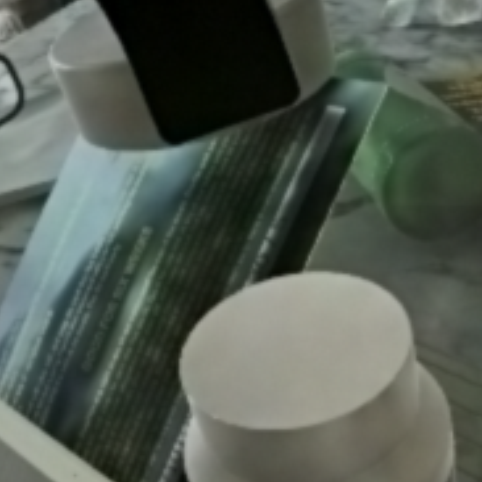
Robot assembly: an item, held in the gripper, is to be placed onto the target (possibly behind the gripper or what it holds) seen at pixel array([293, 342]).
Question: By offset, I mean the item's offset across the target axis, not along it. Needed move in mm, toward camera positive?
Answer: 28.5 mm
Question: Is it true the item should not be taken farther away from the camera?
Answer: Yes
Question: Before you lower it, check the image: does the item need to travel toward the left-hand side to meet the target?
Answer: No
